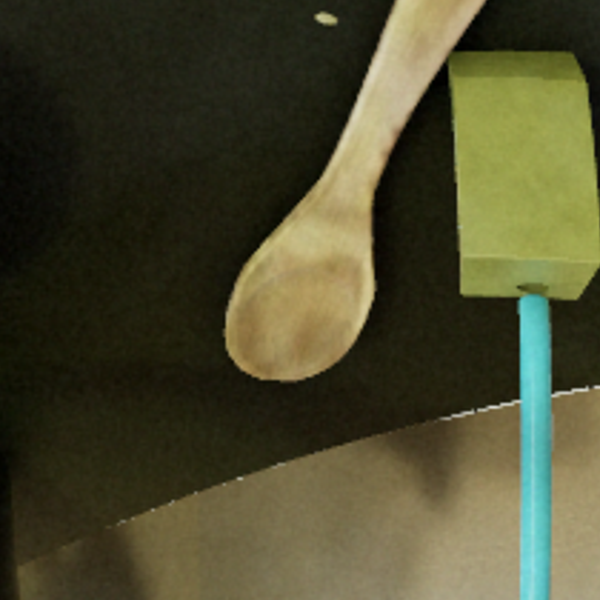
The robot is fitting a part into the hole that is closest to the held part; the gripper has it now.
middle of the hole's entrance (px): (532, 287)
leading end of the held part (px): (533, 298)
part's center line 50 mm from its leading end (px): (536, 489)
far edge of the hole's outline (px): (533, 292)
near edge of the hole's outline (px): (532, 283)
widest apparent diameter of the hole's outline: 33 px
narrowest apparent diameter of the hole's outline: 9 px
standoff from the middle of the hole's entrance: 2.2 mm
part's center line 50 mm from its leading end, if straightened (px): (536, 492)
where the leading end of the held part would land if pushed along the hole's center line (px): (533, 290)

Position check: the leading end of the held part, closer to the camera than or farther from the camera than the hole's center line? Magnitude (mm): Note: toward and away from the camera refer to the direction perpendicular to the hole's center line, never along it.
Hard to tell from this view: somewhere between 1.0 mm closer and 10.0 mm farther. I'd look again from closer, or from another side.

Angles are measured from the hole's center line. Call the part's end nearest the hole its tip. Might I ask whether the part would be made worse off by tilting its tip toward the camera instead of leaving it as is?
No

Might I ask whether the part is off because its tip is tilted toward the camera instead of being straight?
No
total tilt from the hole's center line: 9°
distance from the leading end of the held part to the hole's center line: 2.5 mm
